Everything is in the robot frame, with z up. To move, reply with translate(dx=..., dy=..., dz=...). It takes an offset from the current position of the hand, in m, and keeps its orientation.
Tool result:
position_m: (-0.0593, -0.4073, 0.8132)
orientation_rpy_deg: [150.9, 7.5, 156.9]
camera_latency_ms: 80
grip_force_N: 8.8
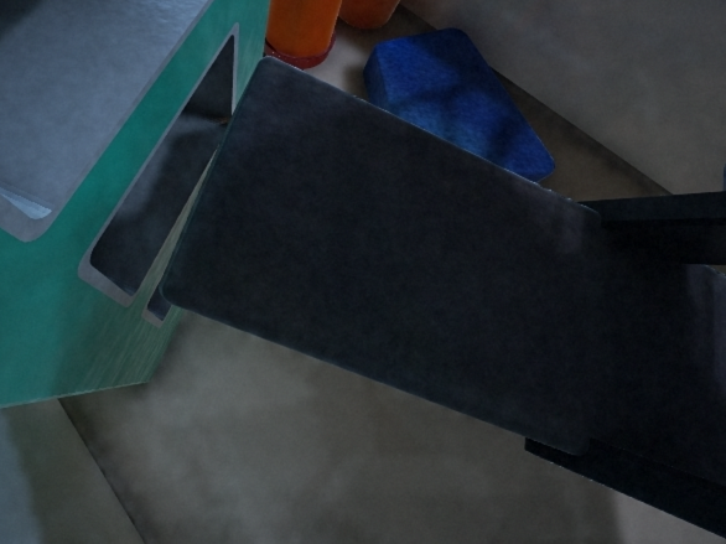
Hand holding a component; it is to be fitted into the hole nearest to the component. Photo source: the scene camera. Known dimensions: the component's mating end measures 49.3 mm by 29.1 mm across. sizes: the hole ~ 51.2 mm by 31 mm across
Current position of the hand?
(-0.0593, -0.4073, 0.8132)
